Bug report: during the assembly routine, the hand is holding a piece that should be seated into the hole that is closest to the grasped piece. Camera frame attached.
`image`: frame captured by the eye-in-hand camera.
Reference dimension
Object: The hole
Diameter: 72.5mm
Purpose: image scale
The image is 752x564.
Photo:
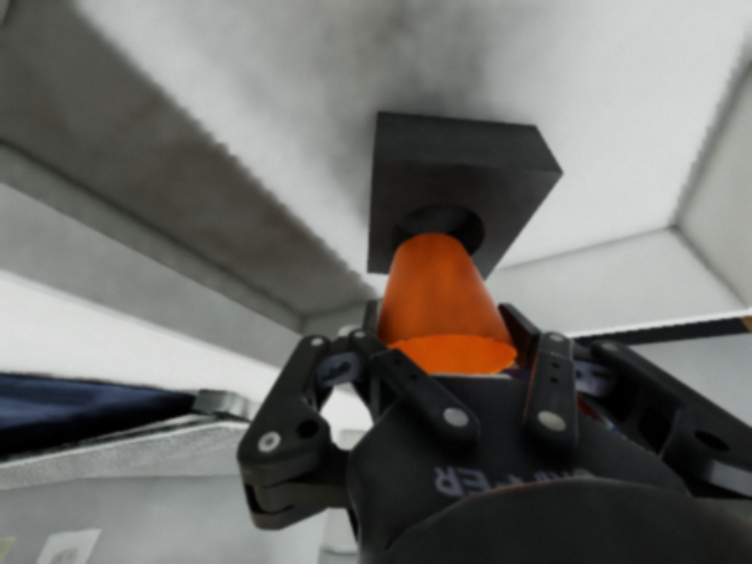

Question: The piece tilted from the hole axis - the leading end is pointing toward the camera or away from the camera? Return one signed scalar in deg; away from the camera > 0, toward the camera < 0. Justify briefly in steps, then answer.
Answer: If it were straight, the piece would be seen about 51° from end-on
It's seen about 49° from end-on
Its back end leans 51 - 49 = 2° toward the camera, so its leading end points away from the camera
Answer: 2

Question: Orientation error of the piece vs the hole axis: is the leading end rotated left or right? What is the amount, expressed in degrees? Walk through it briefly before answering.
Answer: Leading end at (428, 257)
50 mm back along its center line: (435, 317)
If it were straight, that would be at (433, 318)
The difference has a component of 2.6 px right
At about 1.62 px/mm, that's 2.6 / 1.62 = 1.6 mm
Its back end leans asin(1.6 / 50) = 2° that way, so its leading end points left
Answer: left, 2 degrees

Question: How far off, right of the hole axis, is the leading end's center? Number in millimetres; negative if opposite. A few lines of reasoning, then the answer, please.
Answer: Leading end at (428, 257), hole at (435, 241)
Gap along the axis ≈ 18.6 mm
Pushed straight in, it lands at (427, 238)
Its miss has a component of 8.6 px left
Scale that way ≈ 1.31 px/mm
Offset = 8.6 / 1.31 = 6.6 mm
Answer: -6.6

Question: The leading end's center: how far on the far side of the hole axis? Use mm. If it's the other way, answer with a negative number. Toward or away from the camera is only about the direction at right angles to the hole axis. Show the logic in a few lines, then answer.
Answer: Leading end at (428, 257), hole at (435, 241)
Gap along the axis ≈ 18.6 mm
Pushed straight in, it lands at (427, 238)
Its miss has a component of 3.3 px toward the camera
Scale that way ≈ 0.87 px/mm
Offset = 3.3 / 0.87 = 3.8 mm
Answer: -3.8

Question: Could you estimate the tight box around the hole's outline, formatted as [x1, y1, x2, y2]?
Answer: [389, 203, 484, 268]

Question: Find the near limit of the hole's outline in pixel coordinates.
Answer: (433, 204)

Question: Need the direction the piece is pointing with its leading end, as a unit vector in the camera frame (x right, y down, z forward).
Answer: [0.03, -0.81, 0.58]

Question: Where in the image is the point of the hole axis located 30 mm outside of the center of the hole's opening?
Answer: (439, 271)

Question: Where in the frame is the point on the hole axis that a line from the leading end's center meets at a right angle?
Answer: (437, 259)
